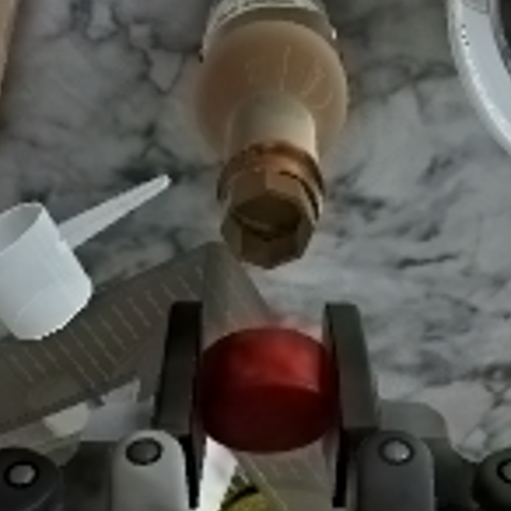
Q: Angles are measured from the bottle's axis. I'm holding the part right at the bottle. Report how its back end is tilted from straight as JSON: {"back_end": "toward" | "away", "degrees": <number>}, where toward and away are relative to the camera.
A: {"back_end": "away", "degrees": 13}

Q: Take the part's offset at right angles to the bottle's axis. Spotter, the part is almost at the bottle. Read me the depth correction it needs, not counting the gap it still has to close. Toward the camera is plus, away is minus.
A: +9.4 mm

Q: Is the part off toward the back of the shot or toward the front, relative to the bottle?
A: Toward the back
